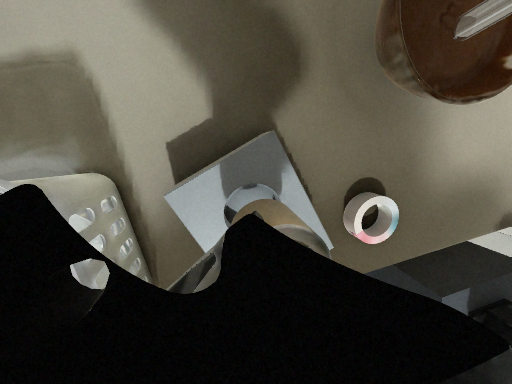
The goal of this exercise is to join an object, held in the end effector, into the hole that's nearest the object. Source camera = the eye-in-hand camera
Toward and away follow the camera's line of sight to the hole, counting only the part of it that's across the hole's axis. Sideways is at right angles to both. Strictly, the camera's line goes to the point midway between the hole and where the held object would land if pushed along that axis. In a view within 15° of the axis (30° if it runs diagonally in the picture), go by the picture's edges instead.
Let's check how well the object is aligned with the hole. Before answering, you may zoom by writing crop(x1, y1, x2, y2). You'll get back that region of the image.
crop(200, 130, 340, 270)
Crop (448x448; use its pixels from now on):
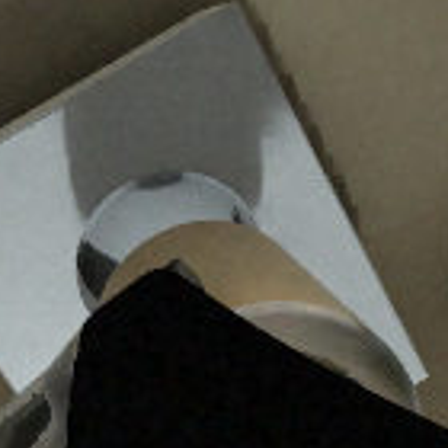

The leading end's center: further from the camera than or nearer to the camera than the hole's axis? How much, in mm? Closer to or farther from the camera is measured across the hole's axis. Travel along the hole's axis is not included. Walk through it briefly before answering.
Leading end at [206, 327], hole at [172, 264]
Gap along the axis ≈ 26.2 mm
Pushed straight in, it lands at [180, 280]
Its miss has a component of 17.2 px further from the camera
Scale that way ≈ 4.32 px/mm
Offset = 17.2 / 4.32 = 4.0 mm
Final answer: further, 4.0 mm
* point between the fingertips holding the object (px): [180, 321]
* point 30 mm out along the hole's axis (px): [201, 317]
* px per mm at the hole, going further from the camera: 4.3
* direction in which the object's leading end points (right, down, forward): [-0.15, -0.21, 0.97]
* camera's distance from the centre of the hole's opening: 14.3 cm
